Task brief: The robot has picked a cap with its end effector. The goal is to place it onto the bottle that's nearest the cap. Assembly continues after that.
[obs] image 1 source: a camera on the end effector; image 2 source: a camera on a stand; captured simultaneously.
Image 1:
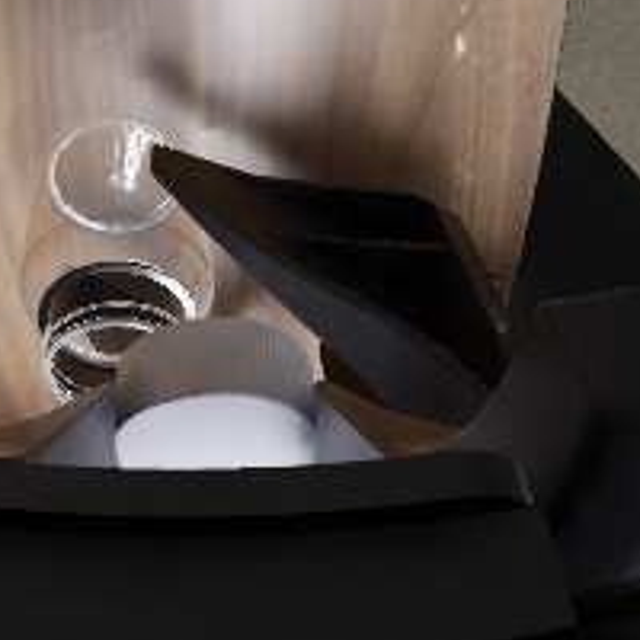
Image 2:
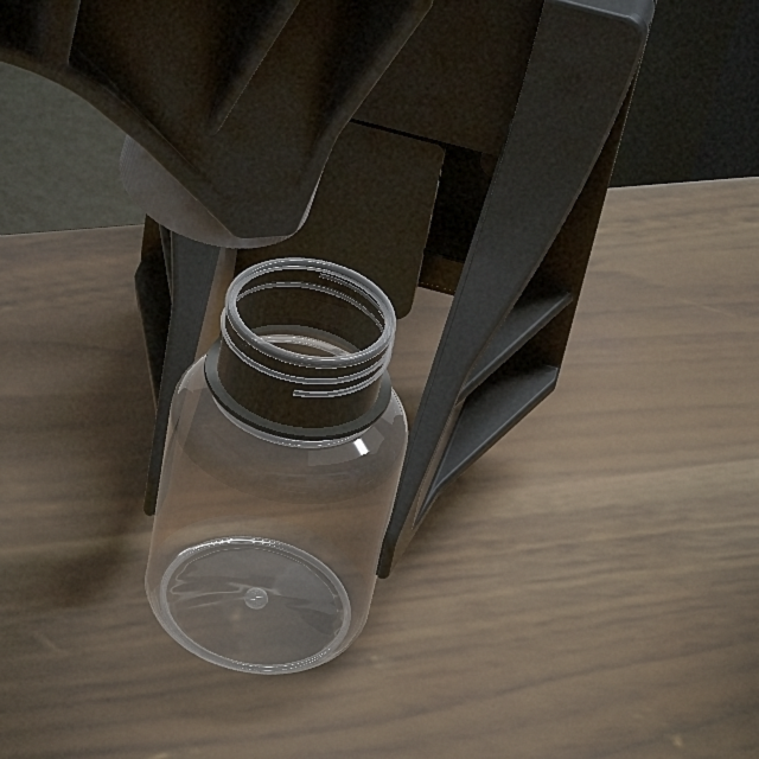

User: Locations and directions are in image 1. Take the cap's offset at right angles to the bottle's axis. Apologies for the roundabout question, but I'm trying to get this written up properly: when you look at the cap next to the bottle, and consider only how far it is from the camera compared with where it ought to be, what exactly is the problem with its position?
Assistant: It's too close to the camera
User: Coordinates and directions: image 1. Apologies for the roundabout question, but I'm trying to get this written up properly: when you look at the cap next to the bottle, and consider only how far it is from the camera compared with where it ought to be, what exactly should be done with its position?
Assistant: Move it farther from the camera
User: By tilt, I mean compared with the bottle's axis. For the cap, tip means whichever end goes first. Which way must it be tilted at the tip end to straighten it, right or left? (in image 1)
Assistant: left
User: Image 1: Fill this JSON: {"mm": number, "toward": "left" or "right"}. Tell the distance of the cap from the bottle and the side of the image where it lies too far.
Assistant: {"mm": 20.1, "toward": "right"}
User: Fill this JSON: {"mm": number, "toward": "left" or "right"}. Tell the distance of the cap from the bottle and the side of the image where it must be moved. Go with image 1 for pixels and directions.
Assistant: {"mm": 20.1, "toward": "left"}
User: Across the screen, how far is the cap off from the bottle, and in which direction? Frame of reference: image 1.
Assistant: 20.1 mm to the right
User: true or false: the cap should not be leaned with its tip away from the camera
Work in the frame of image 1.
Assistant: false
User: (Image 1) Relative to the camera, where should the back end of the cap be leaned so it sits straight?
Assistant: Toward the camera
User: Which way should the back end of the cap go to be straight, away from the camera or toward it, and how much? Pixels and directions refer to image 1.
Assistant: Toward the camera, 5 degrees.
